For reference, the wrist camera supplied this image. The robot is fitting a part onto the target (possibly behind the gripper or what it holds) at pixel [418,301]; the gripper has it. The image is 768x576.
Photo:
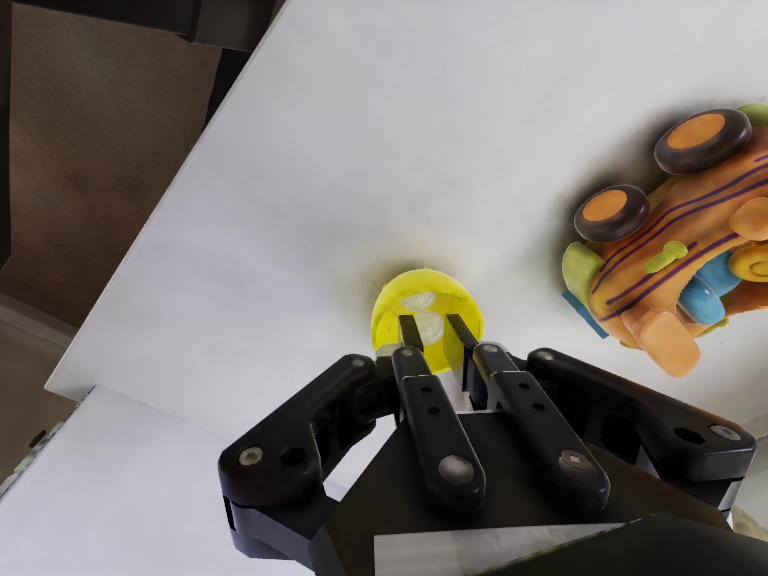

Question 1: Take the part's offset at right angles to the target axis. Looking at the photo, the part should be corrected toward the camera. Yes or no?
Yes

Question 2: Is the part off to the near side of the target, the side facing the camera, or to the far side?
far

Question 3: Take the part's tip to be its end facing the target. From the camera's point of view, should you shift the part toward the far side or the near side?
The near side
